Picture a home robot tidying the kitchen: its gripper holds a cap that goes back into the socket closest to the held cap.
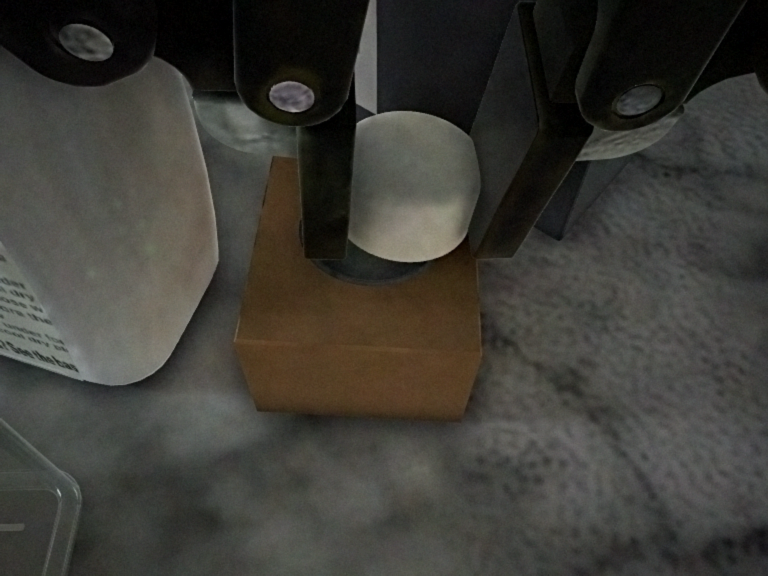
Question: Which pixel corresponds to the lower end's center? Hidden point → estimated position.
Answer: (402,211)
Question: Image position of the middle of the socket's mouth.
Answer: (372,228)
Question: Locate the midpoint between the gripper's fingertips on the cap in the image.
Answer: (407,210)
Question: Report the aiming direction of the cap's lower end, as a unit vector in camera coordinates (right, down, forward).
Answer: [-0.11, 0.57, 0.81]
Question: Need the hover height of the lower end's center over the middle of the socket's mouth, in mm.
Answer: 7 mm
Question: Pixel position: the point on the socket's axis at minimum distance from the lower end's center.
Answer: (373,205)
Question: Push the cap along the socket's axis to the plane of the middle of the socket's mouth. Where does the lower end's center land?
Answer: (400,233)
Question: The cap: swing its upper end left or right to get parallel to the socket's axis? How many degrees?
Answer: left, 5 degrees
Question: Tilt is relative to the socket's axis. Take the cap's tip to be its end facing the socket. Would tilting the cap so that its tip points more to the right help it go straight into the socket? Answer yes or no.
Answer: yes
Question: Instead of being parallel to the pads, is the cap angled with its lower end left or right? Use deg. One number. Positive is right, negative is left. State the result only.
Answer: -1
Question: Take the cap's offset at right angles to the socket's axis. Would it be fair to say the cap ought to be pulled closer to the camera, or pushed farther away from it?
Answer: pushed
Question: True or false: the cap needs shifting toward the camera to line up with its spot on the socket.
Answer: False
